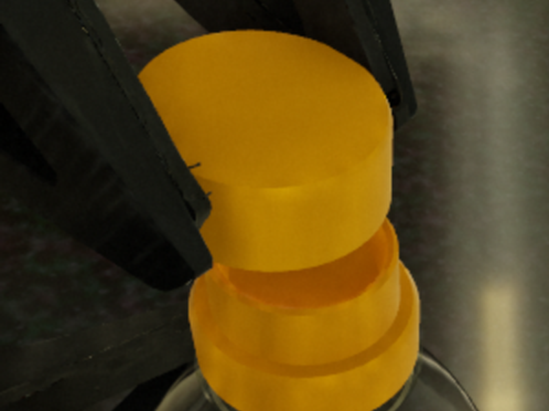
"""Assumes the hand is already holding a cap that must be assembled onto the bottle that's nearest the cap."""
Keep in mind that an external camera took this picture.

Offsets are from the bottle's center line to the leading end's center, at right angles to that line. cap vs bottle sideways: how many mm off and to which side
3.0 mm, left

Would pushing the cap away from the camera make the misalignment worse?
Yes

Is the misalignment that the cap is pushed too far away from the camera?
Yes

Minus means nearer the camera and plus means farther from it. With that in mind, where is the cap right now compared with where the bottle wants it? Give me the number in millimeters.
+1.7 mm
